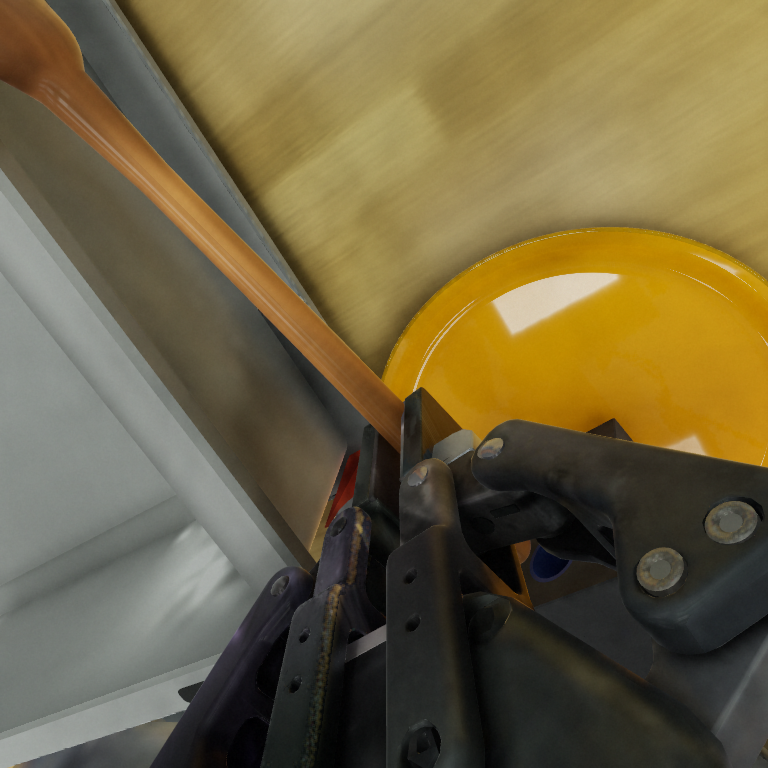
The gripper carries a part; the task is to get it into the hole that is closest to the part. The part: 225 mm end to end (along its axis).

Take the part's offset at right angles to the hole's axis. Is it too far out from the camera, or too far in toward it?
Too far in toward the camera, 12 mm.
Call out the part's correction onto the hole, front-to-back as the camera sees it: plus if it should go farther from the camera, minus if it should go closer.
+12 mm
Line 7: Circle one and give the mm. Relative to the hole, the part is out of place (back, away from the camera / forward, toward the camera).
Forward, toward the camera, 12 mm
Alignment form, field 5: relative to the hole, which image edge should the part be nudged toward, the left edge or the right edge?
Right edge
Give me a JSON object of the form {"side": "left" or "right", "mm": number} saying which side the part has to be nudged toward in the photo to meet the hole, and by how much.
{"side": "right", "mm": 7}
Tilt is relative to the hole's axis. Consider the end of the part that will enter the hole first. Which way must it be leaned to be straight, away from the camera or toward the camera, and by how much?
Toward the camera, 10°
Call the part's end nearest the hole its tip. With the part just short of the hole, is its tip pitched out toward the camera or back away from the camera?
Back away from the camera
